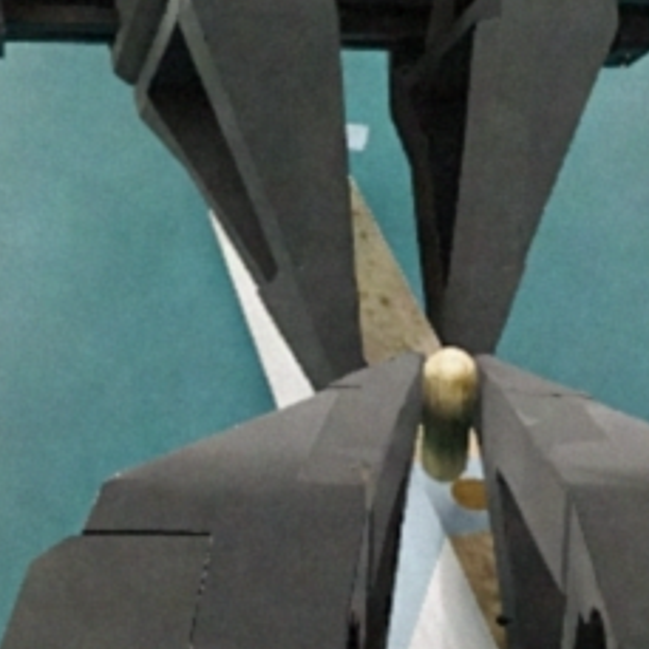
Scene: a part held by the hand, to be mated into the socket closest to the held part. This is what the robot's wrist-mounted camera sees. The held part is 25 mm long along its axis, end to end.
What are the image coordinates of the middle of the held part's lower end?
[443, 468]

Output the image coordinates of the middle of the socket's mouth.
[473, 493]

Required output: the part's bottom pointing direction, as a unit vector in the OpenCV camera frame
[-0.03, 0.65, 0.76]

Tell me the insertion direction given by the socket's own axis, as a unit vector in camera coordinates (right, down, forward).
[-0.19, 0.74, 0.65]

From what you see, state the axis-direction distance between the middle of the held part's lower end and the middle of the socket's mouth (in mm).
6.8 mm

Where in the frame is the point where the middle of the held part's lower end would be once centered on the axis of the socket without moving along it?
[481, 465]

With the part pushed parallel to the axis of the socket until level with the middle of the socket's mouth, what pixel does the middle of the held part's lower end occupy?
[436, 496]

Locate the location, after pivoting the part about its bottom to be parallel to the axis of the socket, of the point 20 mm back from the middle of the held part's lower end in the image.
[469, 375]

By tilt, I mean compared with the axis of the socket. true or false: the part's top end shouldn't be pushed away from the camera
false

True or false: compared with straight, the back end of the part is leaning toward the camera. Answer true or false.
true

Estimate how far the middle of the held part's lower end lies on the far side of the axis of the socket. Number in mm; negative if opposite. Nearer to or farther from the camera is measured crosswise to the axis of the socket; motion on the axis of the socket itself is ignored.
-3.2

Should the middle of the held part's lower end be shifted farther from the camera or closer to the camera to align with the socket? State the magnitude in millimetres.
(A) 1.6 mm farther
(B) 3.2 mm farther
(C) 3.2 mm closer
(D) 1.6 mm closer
B

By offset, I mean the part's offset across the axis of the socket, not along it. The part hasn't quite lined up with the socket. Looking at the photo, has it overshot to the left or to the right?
It has overshot to the left.

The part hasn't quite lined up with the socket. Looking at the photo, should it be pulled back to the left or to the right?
It should be pulled back to the right.

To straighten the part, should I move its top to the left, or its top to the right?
Top to the right

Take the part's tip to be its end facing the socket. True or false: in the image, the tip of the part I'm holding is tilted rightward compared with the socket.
True
